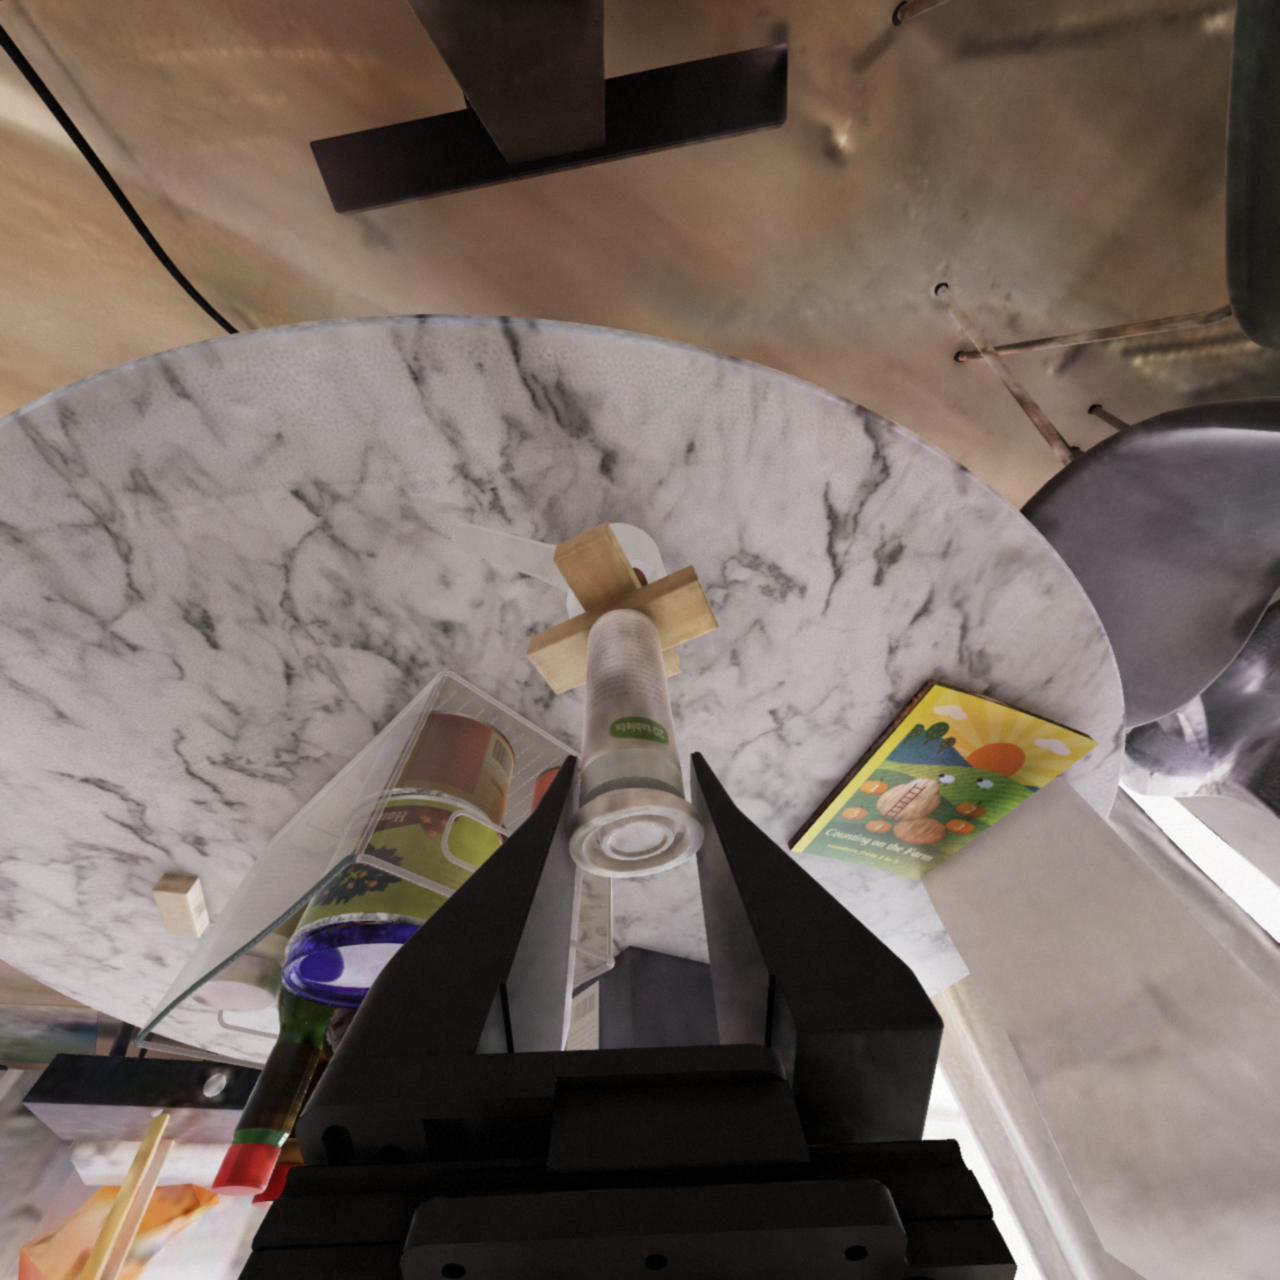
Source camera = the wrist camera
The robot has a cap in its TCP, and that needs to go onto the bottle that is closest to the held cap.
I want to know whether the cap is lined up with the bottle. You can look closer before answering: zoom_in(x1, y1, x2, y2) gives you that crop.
zoom_in(510, 710, 740, 940)
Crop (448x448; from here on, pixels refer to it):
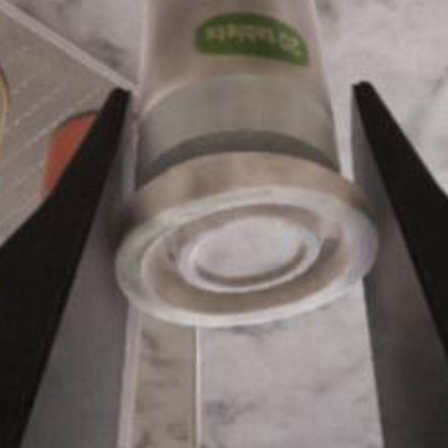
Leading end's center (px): (244, 216)
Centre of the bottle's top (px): (239, 199)
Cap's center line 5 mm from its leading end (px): (245, 251)
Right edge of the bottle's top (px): (344, 193)
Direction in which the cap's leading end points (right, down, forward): [-0.03, -0.60, 0.80]
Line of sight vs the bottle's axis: 53.9°
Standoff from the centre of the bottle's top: 1.1 mm
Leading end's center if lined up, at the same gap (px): (239, 206)
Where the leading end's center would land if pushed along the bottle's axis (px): (243, 209)
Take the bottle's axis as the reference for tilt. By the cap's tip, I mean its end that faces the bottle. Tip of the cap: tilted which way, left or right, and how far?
1.5° to the right
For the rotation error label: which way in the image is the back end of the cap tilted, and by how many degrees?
Left, 1.5°
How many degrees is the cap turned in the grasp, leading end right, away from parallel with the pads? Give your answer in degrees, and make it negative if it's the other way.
-0.1
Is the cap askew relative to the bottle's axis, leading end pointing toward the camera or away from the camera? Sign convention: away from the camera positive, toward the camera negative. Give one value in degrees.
-2.6
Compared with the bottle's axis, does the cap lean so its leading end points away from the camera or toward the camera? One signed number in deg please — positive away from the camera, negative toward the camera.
-2.6
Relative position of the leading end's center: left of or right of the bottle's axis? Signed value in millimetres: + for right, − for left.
+0.6
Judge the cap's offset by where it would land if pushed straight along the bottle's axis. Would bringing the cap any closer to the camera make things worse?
No
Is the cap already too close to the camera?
No
